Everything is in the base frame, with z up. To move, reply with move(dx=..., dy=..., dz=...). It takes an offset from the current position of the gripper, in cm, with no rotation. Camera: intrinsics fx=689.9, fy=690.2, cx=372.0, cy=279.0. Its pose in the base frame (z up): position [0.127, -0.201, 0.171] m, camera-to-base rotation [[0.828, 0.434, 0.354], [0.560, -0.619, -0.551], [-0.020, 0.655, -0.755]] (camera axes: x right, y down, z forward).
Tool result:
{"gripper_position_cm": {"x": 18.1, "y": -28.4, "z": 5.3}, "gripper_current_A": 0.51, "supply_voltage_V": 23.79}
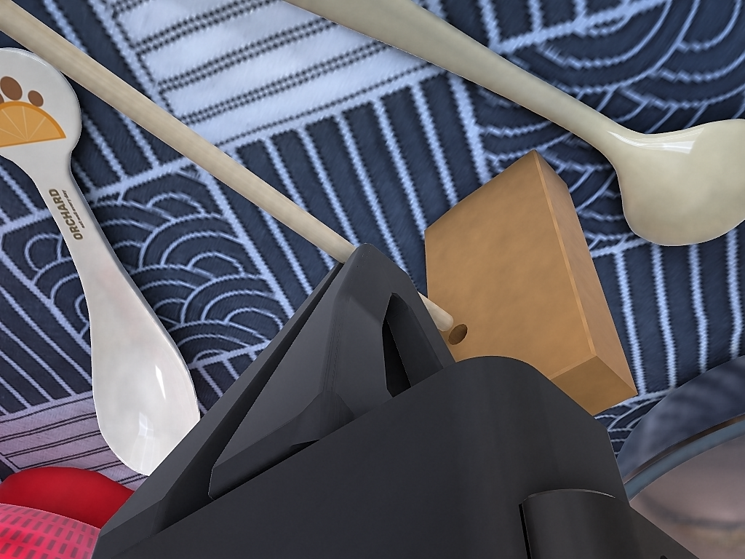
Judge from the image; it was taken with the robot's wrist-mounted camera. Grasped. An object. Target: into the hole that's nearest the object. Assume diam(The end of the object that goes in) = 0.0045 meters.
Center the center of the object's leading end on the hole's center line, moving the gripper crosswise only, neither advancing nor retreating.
move(dx=0.0, dy=0.0, dz=0.0)
